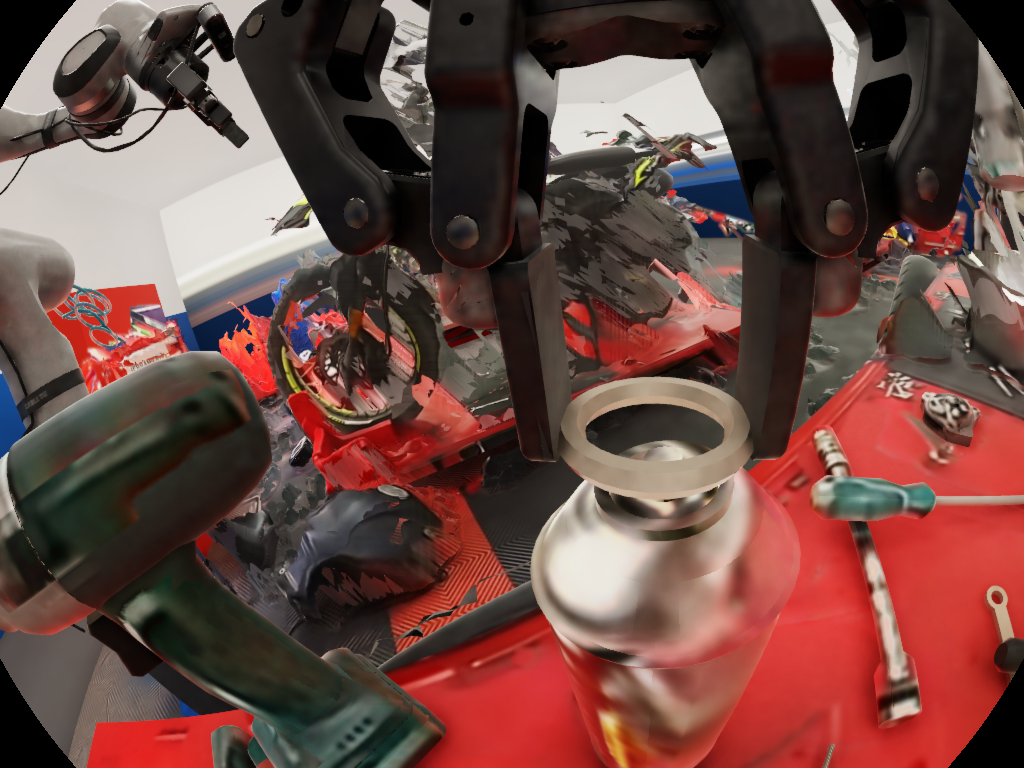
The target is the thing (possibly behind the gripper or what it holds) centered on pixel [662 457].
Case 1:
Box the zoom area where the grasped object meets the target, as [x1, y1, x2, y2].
[490, 310, 780, 600]
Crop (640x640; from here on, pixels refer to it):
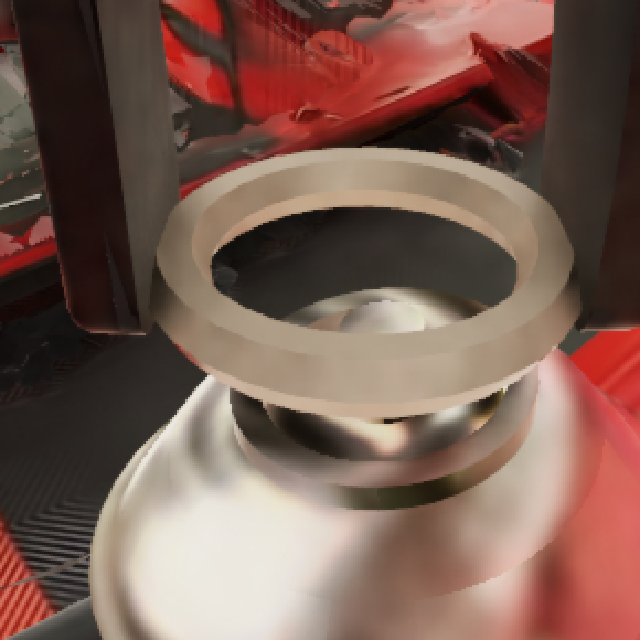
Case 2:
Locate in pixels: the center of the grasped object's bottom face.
(363, 284)
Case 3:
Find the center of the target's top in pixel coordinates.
(381, 325)
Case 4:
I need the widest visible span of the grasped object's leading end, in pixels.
420 px
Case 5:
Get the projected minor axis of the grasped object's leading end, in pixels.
235 px
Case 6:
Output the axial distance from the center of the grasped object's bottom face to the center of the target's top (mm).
2.7 mm
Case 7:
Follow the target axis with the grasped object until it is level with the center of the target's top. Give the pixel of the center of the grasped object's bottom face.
(365, 308)
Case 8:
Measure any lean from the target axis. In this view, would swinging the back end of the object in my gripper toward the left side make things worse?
No
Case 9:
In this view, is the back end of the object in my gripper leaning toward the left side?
No
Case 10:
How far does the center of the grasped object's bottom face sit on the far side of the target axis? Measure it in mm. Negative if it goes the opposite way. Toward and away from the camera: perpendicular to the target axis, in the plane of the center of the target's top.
3.0
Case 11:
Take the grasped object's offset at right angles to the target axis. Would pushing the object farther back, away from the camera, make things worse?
Yes
